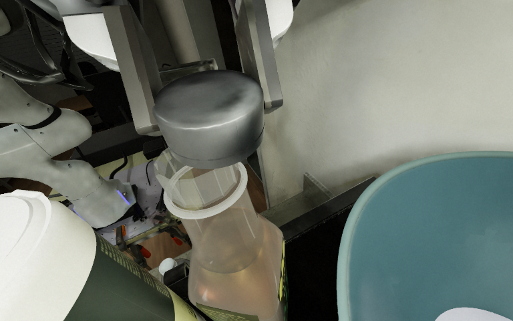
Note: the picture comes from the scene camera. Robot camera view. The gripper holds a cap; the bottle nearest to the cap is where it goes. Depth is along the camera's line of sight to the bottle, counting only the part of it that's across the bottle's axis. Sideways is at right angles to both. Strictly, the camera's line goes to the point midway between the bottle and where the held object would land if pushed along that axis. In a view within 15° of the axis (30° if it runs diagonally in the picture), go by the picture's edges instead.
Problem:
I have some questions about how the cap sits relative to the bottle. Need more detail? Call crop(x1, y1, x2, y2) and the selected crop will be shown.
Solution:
crop(100, 60, 320, 280)
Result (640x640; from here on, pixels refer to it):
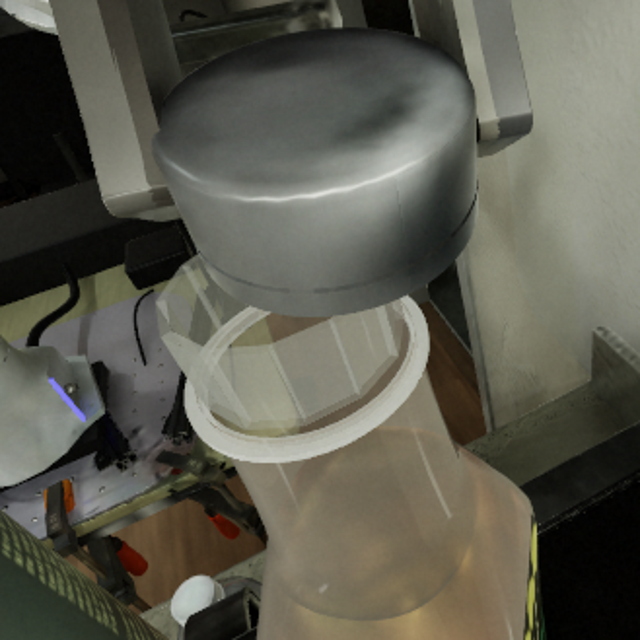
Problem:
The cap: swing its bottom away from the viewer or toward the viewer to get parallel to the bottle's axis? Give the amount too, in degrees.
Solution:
toward, 11°
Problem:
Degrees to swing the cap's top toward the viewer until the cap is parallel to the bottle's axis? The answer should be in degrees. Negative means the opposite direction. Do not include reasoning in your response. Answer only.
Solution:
-11
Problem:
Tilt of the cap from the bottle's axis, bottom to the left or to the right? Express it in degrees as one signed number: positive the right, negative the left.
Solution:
-3
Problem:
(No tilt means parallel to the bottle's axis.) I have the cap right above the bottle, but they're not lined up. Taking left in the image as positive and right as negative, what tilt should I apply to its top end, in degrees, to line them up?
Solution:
3°
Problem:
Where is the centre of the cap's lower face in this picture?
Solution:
(342, 213)
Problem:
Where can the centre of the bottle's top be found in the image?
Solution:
(272, 273)
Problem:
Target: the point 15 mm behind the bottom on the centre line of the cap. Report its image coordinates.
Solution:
(322, 116)
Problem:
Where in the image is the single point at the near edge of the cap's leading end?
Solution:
(385, 310)
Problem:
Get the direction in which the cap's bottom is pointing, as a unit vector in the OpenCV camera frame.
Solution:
[0.01, 0.67, 0.74]
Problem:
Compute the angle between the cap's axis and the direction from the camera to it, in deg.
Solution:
51°
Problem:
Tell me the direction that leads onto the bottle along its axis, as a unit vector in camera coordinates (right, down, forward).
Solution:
[0.14, 0.77, 0.62]
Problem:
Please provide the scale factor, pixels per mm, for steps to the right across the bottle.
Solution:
7.3
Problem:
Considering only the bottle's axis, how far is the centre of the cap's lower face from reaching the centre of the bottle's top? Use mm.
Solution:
5.8 mm
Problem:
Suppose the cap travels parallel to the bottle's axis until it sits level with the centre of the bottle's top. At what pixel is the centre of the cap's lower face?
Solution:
(353, 247)
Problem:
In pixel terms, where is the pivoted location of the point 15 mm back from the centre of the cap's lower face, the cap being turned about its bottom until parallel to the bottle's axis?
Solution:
(310, 109)
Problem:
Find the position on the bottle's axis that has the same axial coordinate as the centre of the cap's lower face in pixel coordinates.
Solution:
(257, 239)
